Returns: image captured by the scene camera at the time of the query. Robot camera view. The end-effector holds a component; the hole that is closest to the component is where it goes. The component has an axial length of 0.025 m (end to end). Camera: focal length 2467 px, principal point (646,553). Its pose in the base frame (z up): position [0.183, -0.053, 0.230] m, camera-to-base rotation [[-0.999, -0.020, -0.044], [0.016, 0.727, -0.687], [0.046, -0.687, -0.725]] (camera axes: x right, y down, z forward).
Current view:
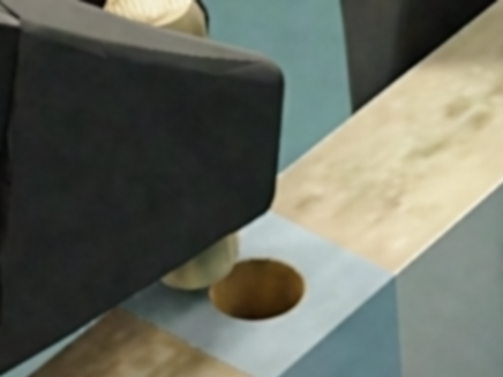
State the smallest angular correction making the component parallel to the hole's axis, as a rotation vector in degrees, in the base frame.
[-3, -4, 0]
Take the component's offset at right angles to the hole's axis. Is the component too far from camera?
Yes
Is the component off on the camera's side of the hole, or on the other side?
the other side
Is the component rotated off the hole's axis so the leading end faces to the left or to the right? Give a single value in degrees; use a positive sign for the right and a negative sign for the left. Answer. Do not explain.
3
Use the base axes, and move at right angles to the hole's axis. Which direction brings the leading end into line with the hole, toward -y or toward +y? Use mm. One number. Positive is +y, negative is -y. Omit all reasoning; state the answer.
1
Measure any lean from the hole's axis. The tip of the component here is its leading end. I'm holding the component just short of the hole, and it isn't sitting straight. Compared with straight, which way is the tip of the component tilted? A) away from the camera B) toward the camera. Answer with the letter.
B
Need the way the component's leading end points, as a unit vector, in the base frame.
[-0.06, 0.05, -1.00]
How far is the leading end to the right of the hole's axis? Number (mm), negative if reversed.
-5
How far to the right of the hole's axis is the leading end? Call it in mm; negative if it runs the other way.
-5
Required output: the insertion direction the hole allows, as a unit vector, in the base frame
[0.00, 0.00, -1.00]
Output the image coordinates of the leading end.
(194,265)
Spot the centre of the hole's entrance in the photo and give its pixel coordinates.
(257,289)
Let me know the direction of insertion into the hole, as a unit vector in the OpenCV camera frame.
[-0.05, 0.69, 0.73]
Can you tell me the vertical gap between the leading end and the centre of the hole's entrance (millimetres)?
2
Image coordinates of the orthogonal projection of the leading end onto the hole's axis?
(256,274)
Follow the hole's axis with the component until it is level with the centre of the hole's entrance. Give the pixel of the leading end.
(196,279)
